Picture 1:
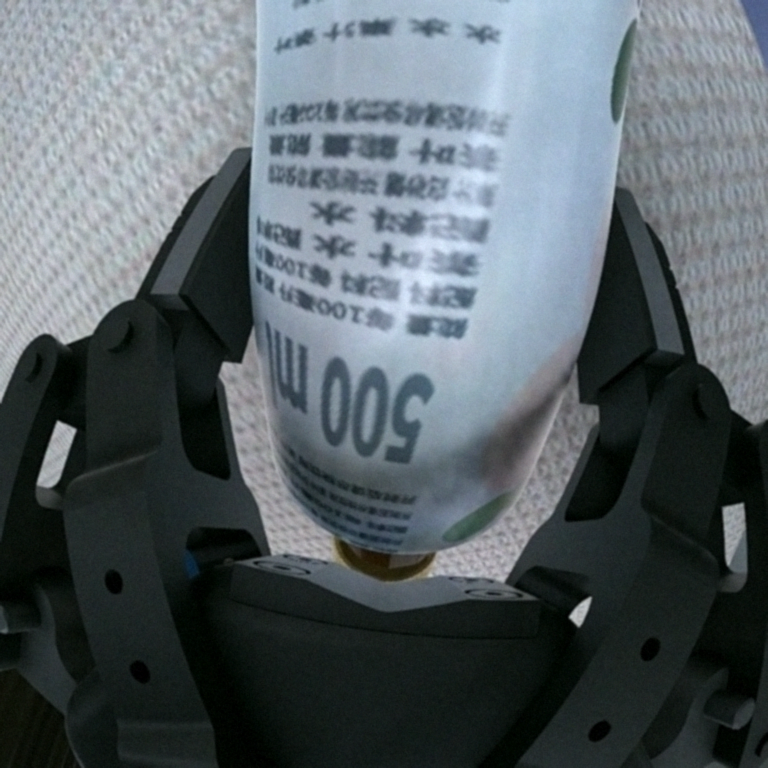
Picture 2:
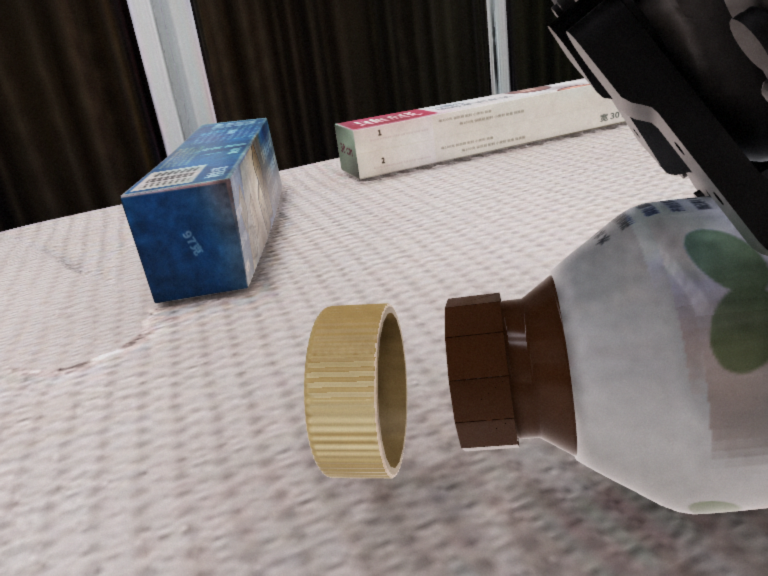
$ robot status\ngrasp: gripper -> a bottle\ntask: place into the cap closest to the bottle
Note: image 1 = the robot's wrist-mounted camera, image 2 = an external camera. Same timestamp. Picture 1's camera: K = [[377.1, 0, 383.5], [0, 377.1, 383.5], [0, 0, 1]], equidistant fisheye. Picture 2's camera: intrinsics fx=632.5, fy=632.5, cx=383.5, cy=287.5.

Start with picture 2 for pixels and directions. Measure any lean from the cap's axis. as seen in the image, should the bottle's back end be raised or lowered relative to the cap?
it should be lowered.
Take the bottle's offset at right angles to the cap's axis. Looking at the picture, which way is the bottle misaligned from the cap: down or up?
Up
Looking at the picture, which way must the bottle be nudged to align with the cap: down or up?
Down
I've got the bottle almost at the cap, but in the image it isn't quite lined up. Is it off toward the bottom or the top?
top
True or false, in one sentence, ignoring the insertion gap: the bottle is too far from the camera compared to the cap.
False, it is not too far from the camera.
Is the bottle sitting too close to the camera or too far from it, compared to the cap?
Too close
